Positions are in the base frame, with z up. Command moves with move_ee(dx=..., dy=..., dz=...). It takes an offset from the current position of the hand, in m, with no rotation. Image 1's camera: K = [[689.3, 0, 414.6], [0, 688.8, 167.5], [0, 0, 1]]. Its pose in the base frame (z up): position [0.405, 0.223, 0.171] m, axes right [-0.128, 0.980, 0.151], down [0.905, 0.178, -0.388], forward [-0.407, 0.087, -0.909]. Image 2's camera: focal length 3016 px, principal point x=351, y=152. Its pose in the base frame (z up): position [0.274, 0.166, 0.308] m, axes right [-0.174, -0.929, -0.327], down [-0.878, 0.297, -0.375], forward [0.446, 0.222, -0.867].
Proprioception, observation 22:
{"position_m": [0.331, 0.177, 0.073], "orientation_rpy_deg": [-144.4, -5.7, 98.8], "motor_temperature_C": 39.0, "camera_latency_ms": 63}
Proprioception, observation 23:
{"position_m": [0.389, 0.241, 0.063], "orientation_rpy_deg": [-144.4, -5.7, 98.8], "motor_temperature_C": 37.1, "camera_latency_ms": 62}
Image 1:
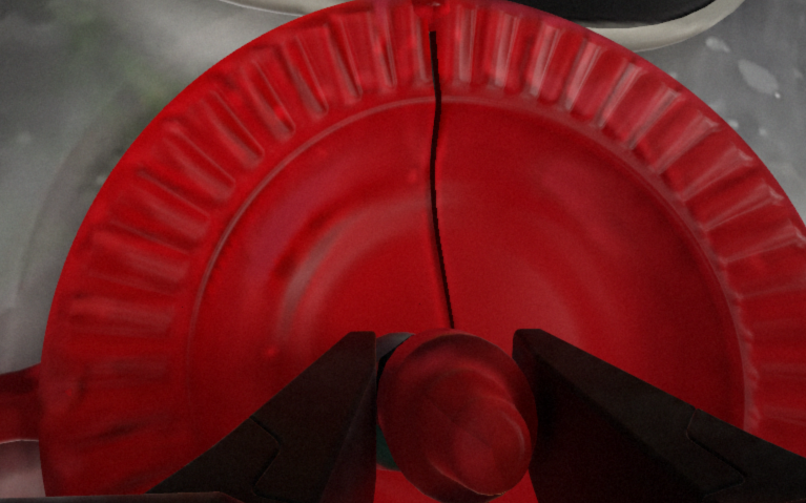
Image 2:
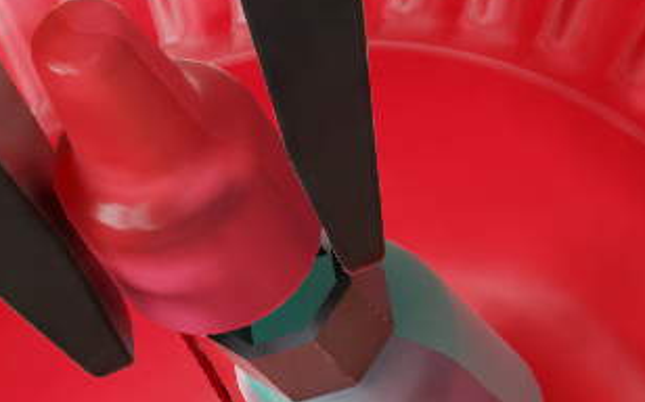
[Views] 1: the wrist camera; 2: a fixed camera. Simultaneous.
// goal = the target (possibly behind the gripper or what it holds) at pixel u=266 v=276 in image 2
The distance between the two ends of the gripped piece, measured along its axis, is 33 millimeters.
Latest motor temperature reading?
37.1 C
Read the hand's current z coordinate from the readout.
0.063 m
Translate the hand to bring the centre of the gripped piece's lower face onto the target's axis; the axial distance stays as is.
move_ee(dx=-0.002, dy=-0.002, dz=0.000)
